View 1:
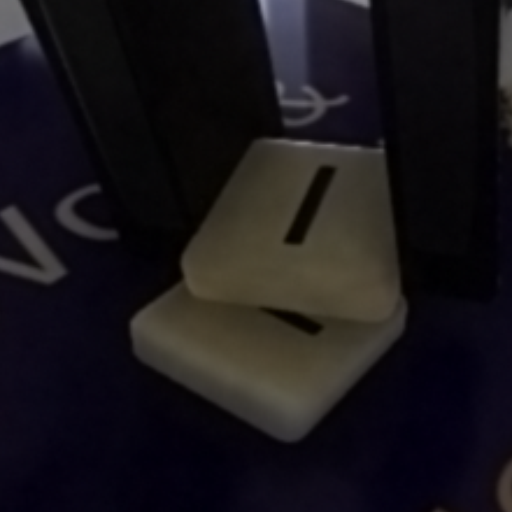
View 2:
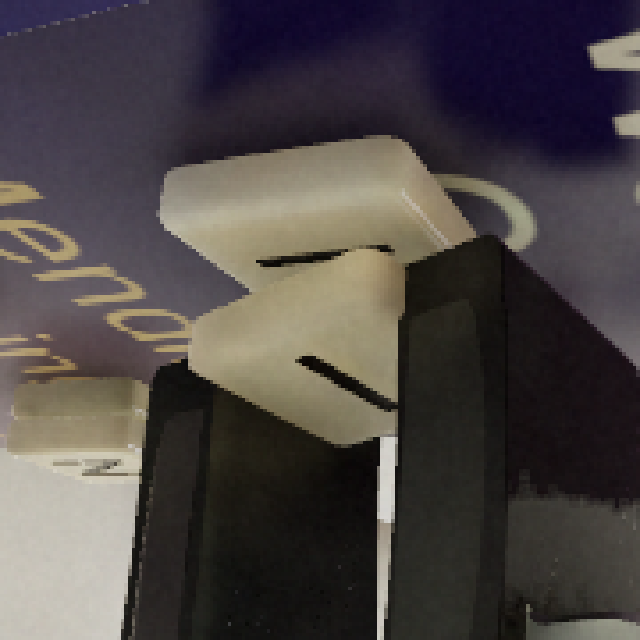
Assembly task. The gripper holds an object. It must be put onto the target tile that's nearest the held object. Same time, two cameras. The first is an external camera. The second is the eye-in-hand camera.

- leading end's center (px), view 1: (317, 238)
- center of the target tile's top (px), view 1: (273, 306)
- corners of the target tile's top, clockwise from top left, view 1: (119, 319), (257, 220), (415, 294), (294, 416)
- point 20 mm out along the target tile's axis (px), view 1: (273, 114)
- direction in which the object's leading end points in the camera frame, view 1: [0.06, 0.70, 0.71]
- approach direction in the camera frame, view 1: [-0.09, 0.77, 0.63]
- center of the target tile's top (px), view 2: (323, 257)
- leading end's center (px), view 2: (354, 335)
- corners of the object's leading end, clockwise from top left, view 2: (184, 321), (370, 240), (522, 349), (342, 408)
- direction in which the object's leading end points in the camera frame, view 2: [0.02, -0.89, 0.45]
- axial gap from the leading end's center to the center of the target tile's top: 4.0 mm
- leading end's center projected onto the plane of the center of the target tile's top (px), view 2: (357, 288)
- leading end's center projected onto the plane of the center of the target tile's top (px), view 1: (315, 271)

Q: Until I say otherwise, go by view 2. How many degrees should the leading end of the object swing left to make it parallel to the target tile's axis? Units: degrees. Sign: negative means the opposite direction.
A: 0

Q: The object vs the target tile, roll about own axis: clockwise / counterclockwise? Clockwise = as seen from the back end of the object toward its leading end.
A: counterclockwise

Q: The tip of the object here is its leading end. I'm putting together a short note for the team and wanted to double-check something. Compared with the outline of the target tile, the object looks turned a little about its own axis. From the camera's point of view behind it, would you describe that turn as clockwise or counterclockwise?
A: Counterclockwise

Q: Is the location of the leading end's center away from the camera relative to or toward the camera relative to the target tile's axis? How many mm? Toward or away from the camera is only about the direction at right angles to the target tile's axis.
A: 6.0 mm away

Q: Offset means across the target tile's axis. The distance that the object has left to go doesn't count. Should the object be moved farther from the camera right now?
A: No

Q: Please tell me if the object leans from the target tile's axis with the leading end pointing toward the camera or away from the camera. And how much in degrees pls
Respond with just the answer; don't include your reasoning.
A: 11 deg away

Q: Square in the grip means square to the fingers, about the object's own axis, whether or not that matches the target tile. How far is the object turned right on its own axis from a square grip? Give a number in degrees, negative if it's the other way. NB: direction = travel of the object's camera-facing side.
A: -1

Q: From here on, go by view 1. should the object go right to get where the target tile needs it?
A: no

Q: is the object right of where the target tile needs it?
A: yes

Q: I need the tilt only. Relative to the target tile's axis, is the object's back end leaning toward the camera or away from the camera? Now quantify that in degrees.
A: 5 deg toward

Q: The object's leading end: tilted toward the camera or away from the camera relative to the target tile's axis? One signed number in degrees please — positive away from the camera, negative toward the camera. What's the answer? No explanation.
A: 5
